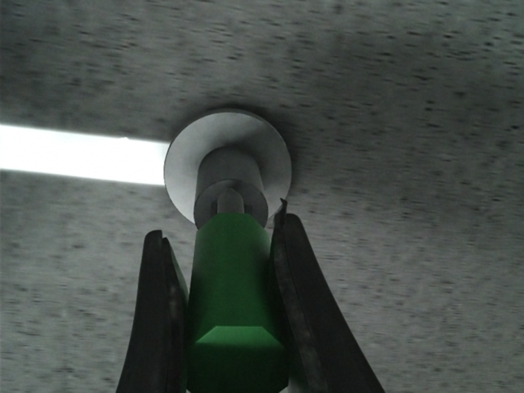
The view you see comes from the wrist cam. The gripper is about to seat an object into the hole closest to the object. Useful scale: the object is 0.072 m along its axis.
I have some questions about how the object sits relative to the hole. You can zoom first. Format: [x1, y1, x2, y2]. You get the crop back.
[180, 130, 310, 260]
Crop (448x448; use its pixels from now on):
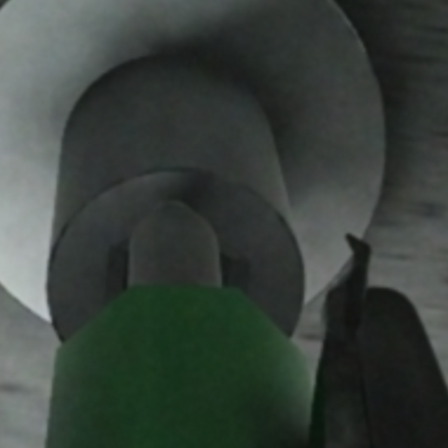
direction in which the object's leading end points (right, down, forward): [-0.08, -0.37, 0.93]
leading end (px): (172, 216)

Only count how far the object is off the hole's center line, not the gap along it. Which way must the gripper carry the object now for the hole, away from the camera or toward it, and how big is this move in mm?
Away from the camera, 7 mm.
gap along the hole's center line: 1 mm
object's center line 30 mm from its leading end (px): (178, 382)
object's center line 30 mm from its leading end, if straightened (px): (183, 383)
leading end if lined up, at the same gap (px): (177, 294)
